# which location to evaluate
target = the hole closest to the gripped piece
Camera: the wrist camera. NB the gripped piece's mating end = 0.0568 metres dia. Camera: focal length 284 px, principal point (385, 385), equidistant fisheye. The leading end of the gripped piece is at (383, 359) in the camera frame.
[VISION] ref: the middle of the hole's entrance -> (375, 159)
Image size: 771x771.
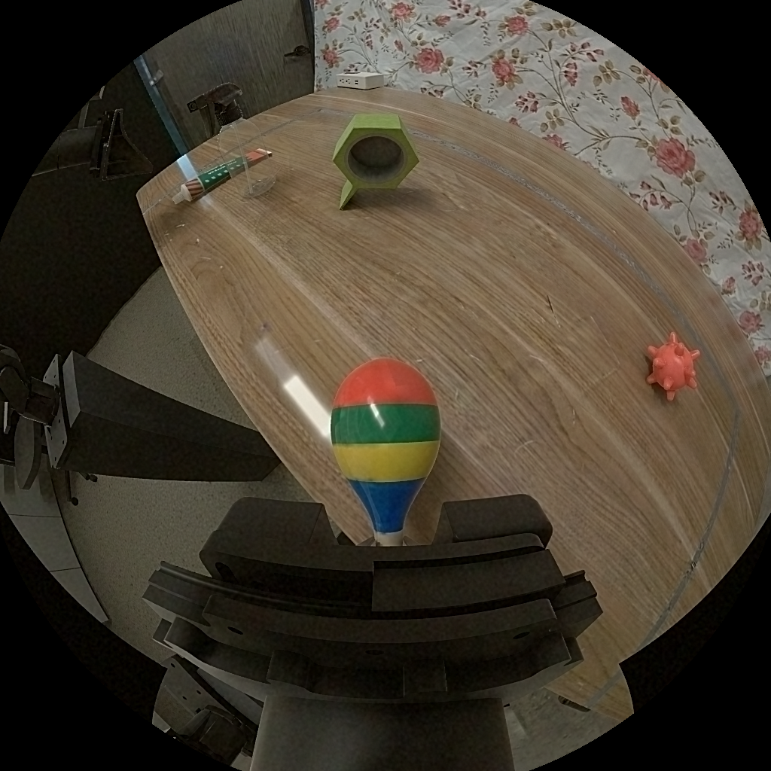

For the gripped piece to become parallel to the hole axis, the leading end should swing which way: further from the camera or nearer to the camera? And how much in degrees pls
Further, 7°
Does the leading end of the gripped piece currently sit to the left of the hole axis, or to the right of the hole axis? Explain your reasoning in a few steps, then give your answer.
Leading end at (383, 359), hole at (375, 159)
Gap along the axis ≈ 228.0 mm
Pushed straight in, it lands at (379, 155)
Its miss has a component of 3.2 px to the right
Scale that way ≈ 0.99 px/mm
Offset = 3.2 / 0.99 = 3.2 mm
So: Right
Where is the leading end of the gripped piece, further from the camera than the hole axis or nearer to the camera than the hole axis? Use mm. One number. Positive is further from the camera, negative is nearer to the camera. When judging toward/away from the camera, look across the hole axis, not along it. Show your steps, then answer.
Leading end at (383, 359), hole at (375, 159)
Gap along the axis ≈ 228.0 mm
Pushed straight in, it lands at (379, 155)
Its miss has a component of 3.7 px nearer to the camera
Scale that way ≈ 0.79 px/mm
Offset = 3.7 / 0.79 = 4.7 mm
So: -4.7
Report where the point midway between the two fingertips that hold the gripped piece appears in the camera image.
(388, 542)
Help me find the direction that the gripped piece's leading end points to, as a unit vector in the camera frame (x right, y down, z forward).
[-0.03, -0.98, 0.18]
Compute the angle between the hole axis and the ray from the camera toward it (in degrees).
27°
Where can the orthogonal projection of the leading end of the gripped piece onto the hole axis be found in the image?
(378, 362)
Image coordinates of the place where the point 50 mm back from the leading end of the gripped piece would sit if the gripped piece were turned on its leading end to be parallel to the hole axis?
(386, 453)
